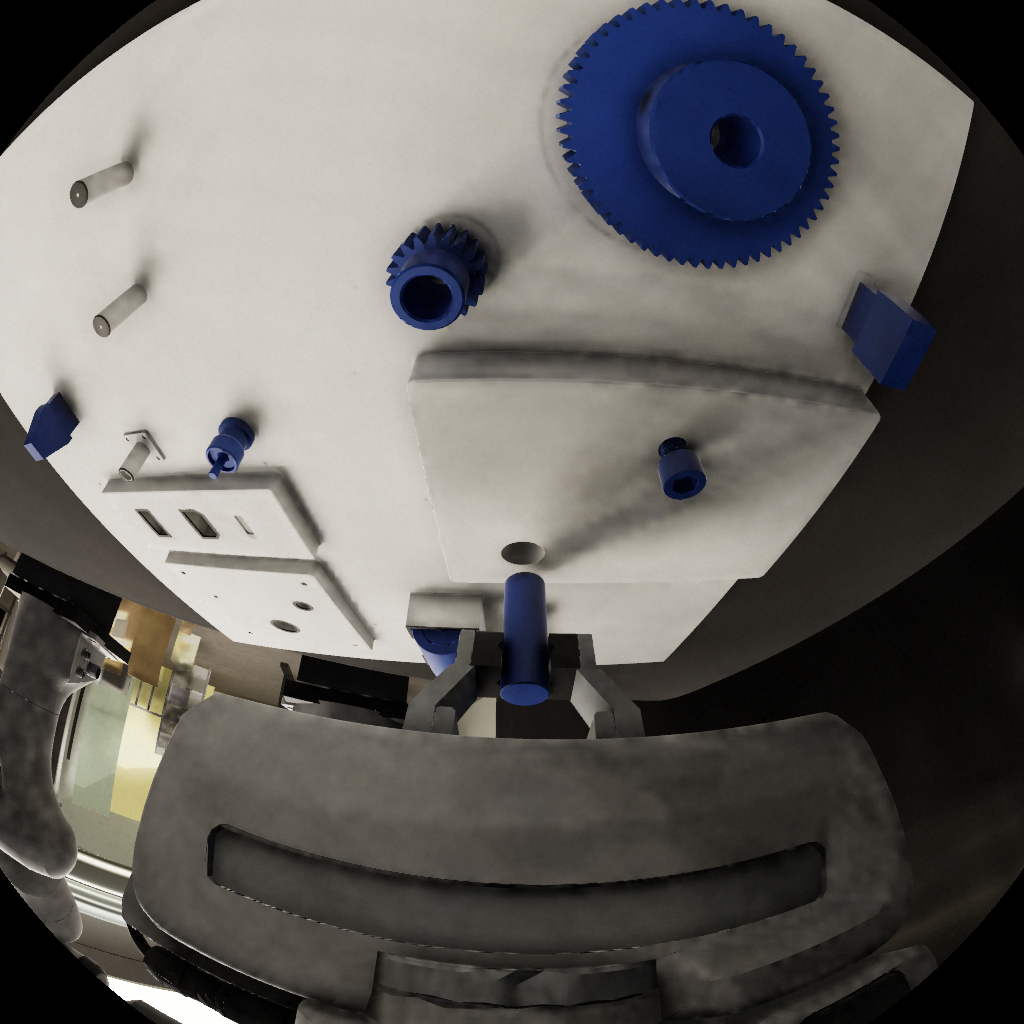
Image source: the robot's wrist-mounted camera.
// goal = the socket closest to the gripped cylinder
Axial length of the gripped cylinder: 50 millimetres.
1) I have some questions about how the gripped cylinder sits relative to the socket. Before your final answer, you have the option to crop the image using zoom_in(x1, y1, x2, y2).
zoom_in(410, 520, 640, 750)
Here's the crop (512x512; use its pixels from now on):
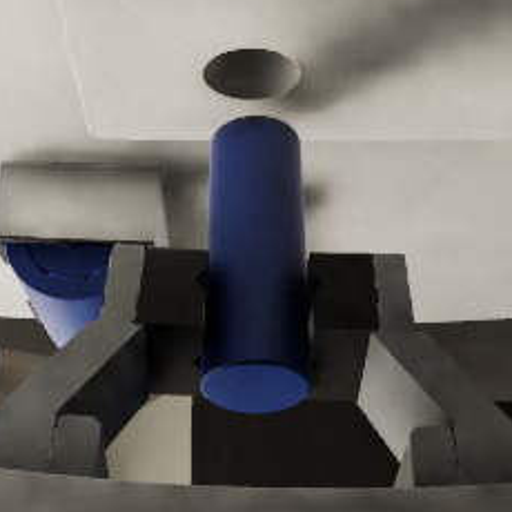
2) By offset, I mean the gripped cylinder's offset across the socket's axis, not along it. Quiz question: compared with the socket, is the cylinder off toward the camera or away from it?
Away from it
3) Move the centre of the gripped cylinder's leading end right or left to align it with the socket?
Left
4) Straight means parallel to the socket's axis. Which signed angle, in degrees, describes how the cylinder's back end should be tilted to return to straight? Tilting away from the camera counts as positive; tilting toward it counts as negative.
+15°
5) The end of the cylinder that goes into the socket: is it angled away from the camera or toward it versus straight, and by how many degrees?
Away from the camera, 15°
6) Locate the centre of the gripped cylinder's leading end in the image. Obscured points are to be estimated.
[255, 145]
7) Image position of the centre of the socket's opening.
[251, 75]
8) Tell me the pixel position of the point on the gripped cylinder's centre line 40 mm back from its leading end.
[256, 334]
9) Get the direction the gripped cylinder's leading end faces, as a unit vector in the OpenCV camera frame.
[0.02, -0.60, 0.80]
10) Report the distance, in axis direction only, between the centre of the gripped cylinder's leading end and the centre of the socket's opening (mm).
8 mm
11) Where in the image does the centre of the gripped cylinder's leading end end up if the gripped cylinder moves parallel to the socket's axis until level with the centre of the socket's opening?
[255, 105]
